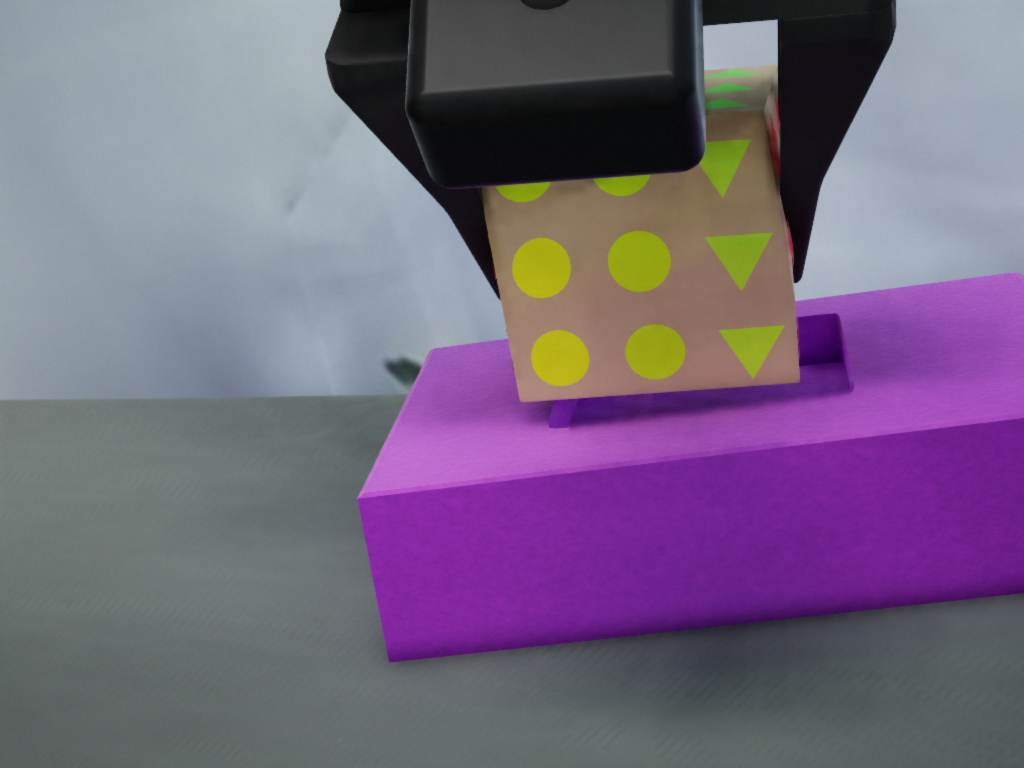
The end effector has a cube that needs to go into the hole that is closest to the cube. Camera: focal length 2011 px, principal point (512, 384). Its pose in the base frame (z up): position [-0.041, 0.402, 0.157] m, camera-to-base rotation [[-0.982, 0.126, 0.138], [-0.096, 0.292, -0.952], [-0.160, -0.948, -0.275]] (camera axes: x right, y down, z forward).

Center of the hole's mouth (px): (701, 367)
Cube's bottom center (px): (660, 353)
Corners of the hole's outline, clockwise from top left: (567, 346), (838, 311), (857, 392), (546, 431)
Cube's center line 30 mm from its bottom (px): (648, 217)
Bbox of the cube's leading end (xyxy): [517, 309, 800, 403]
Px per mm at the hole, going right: 4.7
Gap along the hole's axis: 4.1 mm
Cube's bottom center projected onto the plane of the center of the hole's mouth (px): (663, 372)
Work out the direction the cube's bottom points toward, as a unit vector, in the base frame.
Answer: [0.06, -0.01, -1.00]
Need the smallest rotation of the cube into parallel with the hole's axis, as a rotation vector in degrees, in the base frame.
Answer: [0, 3, 0]
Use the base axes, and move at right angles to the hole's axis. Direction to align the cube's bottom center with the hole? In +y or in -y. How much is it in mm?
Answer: +y, 0.4 mm
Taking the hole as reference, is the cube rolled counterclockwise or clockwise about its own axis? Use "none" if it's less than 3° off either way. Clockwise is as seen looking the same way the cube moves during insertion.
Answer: none
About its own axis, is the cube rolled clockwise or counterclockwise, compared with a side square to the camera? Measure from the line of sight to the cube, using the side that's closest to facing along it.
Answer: Clockwise
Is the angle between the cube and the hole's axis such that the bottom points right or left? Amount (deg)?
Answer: Left, 3°
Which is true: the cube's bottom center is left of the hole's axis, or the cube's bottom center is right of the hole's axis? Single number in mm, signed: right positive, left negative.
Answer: -8.2
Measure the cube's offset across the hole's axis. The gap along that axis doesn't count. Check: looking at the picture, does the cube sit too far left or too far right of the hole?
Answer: Too far left
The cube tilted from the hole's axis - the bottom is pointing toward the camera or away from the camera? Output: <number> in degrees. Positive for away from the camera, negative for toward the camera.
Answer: 1
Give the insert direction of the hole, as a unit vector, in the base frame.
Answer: [0.00, 0.00, -1.00]
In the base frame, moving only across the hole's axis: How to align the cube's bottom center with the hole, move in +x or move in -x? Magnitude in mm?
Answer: -x, 8.2 mm
